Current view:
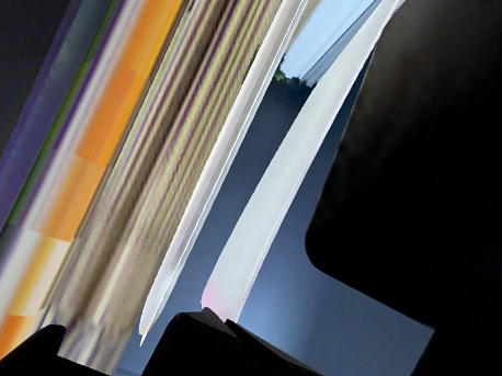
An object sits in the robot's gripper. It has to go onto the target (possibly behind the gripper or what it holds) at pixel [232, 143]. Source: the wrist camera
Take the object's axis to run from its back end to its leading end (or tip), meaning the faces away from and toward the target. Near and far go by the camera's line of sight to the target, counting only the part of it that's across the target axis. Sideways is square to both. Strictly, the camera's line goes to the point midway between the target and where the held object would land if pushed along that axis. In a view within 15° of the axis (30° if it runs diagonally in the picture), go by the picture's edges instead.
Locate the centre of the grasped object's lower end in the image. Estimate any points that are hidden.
(263, 189)

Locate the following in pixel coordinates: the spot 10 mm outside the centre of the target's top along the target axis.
(248, 152)

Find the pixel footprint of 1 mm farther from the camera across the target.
0.2

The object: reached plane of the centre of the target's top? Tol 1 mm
no

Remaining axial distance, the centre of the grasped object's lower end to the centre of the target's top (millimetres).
32.3 mm

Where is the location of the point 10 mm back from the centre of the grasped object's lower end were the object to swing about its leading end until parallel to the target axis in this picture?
(276, 196)

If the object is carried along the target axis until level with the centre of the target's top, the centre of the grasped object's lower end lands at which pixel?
(220, 164)

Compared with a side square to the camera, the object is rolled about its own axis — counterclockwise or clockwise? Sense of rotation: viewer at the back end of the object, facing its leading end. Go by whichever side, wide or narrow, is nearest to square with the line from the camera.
clockwise

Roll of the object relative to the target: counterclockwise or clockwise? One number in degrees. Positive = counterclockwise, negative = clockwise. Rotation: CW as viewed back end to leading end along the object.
4

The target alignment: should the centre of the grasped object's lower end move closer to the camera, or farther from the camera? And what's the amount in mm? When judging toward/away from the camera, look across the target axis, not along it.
Can't tell exactly from this view: probably between 36.0 mm closer and 8.0 mm closer. A closer look or another angle would help.

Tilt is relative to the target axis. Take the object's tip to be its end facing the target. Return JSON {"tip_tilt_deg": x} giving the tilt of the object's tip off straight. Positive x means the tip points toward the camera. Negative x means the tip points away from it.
{"tip_tilt_deg": -4}

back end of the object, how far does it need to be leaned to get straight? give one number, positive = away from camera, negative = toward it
+4°

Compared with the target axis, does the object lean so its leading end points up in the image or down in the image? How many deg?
0°
